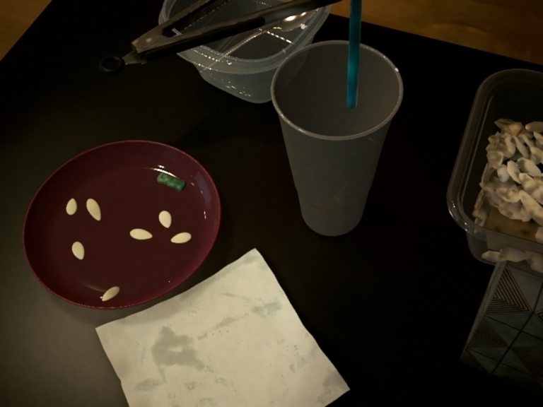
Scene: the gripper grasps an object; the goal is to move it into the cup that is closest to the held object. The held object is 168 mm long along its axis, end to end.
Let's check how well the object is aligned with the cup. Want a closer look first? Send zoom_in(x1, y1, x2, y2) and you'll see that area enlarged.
zoom_in(210, 0, 470, 260)
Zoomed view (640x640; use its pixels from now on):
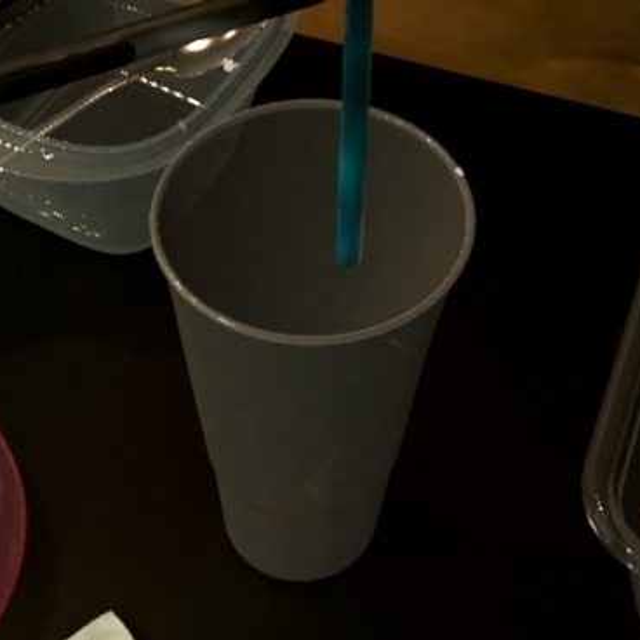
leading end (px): (348, 260)
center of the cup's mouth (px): (311, 213)
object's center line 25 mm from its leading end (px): (351, 202)
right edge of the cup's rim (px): (468, 218)
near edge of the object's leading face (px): (348, 269)
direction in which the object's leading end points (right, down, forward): [0.07, 0.55, 0.83]
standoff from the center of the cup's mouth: 0.4 mm
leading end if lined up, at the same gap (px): (311, 213)

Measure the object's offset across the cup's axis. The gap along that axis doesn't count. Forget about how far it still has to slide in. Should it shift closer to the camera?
No

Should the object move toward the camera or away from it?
away
